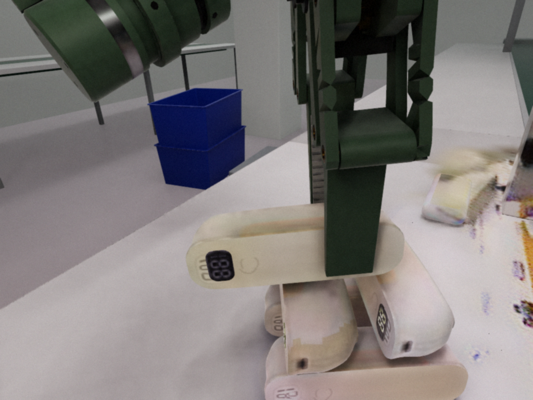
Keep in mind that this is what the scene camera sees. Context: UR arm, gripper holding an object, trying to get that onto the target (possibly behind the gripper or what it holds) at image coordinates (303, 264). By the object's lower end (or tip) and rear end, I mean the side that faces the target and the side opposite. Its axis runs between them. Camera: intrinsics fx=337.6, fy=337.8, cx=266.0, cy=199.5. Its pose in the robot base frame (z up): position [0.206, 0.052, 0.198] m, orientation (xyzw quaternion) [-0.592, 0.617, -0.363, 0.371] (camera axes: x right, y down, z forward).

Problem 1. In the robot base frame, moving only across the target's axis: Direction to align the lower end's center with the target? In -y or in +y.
-y
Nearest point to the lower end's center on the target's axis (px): (303, 254)
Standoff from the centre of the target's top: 7 mm

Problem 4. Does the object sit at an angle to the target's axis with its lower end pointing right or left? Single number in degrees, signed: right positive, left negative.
4

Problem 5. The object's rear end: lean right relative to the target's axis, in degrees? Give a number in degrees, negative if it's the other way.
-4
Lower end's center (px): (293, 266)
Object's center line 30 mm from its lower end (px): (290, 222)

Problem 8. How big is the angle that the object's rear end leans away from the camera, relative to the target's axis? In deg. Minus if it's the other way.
-1
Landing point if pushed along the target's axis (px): (293, 276)
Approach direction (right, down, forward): [0.03, 0.89, 0.46]

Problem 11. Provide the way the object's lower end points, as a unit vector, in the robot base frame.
[0.00, -0.06, -1.00]

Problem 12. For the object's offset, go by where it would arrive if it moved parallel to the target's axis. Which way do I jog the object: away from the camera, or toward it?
away
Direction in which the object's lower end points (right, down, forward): [0.09, 0.88, 0.46]

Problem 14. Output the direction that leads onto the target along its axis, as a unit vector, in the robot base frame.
[0.00, 0.00, -1.00]
